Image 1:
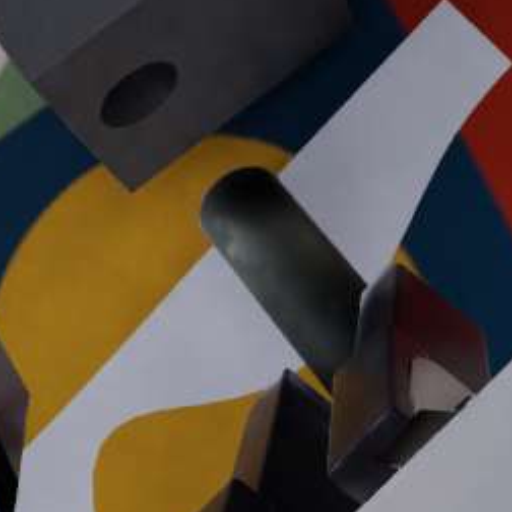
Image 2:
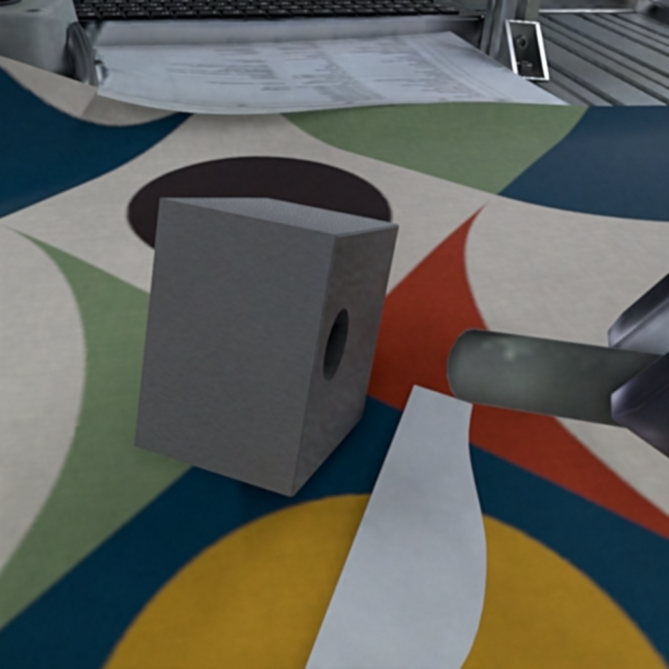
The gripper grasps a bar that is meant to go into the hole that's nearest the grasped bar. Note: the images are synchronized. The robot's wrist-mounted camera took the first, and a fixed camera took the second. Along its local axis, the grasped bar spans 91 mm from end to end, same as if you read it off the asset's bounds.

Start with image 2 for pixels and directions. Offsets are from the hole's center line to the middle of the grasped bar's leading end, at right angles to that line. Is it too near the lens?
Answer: No
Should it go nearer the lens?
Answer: Yes
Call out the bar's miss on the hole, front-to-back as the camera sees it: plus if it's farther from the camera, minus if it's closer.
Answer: +1.5 mm
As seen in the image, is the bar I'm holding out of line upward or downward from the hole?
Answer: upward
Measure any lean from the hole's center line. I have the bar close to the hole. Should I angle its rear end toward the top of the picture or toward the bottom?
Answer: Bottom
